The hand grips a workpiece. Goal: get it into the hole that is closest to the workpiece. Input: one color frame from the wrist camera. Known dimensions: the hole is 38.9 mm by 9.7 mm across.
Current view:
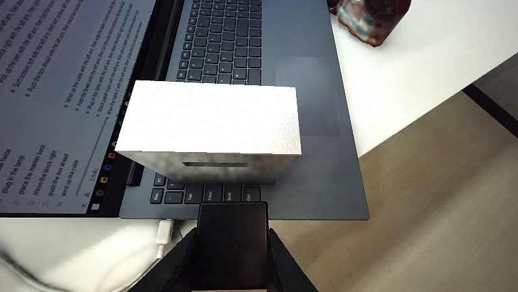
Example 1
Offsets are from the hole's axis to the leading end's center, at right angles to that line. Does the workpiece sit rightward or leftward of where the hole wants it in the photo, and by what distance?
Rightward, 11.9 mm

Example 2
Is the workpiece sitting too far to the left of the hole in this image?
No

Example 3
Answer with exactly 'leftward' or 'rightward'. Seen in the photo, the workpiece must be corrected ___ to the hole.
leftward

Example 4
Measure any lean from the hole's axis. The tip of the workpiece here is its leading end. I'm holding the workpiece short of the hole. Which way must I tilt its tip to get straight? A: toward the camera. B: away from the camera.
A

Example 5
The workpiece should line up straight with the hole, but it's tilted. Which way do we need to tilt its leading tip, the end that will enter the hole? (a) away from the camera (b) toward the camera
b
